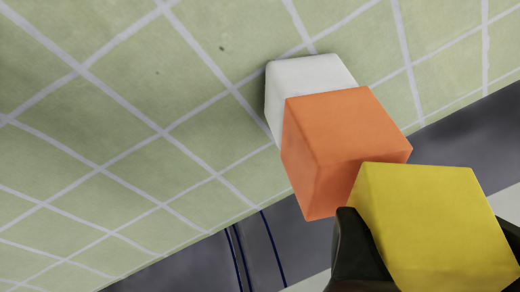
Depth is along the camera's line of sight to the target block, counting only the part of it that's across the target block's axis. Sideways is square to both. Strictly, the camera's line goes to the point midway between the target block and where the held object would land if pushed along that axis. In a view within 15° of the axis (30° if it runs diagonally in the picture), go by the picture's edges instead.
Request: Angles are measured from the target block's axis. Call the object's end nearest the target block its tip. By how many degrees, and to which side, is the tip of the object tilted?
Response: 13° to the right
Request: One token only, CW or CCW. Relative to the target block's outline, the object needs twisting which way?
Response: CCW
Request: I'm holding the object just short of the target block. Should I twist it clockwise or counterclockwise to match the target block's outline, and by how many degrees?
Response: Counterclockwise, 2 degrees.
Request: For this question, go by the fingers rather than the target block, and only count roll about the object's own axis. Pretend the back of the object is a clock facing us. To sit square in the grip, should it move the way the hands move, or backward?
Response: It should move backward, 3°.
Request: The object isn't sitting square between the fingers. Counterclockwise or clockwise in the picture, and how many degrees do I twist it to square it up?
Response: Counterclockwise, 3°
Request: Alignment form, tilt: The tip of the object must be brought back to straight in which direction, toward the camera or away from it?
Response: The tip must be brought back 10° toward the camera.
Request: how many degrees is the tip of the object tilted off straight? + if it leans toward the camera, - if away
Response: -10°
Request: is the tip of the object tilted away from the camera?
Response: yes
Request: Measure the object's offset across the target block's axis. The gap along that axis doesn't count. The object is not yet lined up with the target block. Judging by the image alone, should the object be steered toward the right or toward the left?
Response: Toward the left
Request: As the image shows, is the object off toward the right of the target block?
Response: Yes
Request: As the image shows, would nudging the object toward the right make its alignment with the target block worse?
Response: Yes
